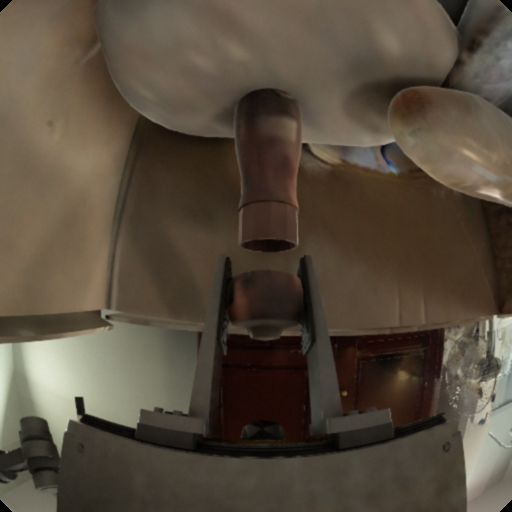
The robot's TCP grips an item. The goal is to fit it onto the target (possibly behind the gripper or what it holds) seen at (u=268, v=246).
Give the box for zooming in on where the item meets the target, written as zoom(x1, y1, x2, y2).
zoom(200, 230, 350, 380)
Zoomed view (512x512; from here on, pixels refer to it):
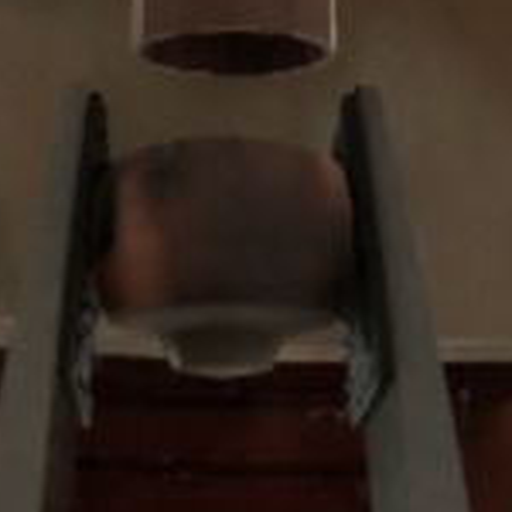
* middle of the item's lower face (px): [223, 181]
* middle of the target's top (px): [234, 55]
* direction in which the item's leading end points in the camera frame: [0.02, -0.90, 0.43]
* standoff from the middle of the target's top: 21.4 mm
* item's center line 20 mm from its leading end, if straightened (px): [221, 304]
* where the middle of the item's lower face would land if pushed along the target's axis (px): [225, 52]
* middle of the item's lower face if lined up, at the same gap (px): [233, 182]
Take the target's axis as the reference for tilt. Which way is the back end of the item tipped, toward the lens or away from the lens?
Toward the lens
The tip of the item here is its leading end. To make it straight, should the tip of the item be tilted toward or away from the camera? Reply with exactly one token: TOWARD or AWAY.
TOWARD
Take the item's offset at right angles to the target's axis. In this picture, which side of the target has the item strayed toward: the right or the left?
It has strayed toward the left.
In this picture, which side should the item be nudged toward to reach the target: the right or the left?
It should be nudged toward the right.
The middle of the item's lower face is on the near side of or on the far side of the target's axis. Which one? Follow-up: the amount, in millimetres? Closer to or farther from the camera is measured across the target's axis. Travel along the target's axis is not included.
Hard to tell from this view: probably between 9.0 mm to the near side and 2.0 mm to the far side. A closer look or another angle would help.
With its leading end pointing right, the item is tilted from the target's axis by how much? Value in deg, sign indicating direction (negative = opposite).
0
